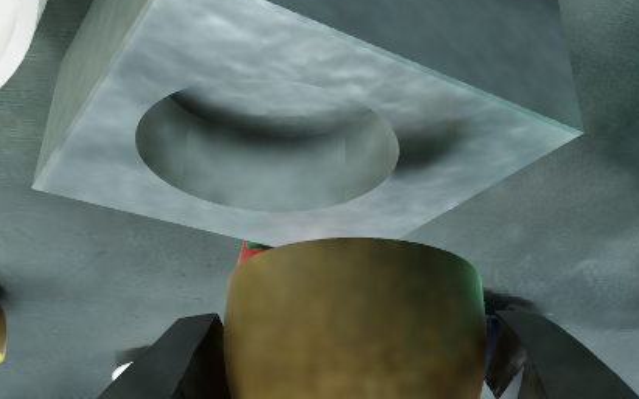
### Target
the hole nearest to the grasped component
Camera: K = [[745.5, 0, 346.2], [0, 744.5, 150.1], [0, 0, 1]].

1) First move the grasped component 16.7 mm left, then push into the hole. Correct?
Yes. It's already straight, so go ahead.

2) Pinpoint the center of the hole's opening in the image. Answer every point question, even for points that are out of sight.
(267, 155)

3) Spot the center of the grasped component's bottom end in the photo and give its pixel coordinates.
(352, 285)

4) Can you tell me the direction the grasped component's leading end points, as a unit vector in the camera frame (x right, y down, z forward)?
[-0.02, -0.86, 0.52]

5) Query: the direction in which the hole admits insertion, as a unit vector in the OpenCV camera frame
[0.00, -0.86, 0.51]

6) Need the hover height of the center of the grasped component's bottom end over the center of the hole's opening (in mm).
26.5

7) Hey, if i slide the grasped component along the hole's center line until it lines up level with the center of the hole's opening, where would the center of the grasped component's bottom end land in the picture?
(351, 159)
